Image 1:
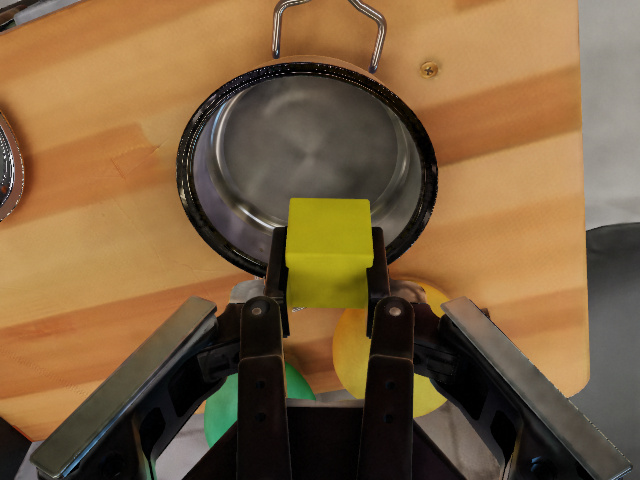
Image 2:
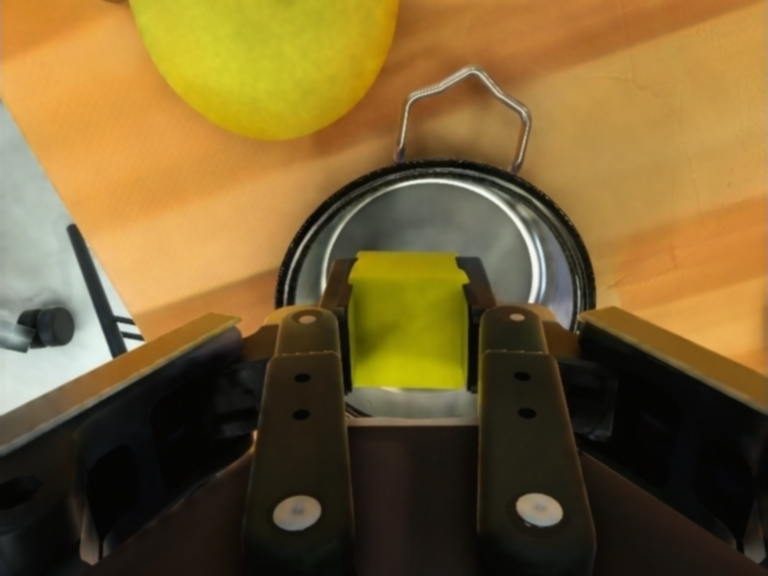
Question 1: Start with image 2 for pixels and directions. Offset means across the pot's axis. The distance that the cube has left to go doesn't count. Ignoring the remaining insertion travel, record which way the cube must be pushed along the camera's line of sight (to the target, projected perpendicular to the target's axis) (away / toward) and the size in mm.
Away, 11.4 mm
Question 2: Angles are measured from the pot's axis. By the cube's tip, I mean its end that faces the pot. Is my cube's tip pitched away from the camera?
Yes.
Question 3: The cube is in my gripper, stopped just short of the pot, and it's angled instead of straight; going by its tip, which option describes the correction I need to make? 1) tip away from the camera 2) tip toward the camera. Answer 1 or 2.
2
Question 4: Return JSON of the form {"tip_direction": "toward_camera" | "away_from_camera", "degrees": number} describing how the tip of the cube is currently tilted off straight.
{"tip_direction": "away_from_camera", "degrees": 7}
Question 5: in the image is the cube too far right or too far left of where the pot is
too far left
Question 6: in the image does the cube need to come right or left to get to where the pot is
right
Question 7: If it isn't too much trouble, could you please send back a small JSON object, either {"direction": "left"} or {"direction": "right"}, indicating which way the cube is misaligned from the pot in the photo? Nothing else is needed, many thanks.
{"direction": "left"}
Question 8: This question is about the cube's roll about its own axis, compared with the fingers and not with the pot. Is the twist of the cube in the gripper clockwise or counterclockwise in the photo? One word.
clockwise
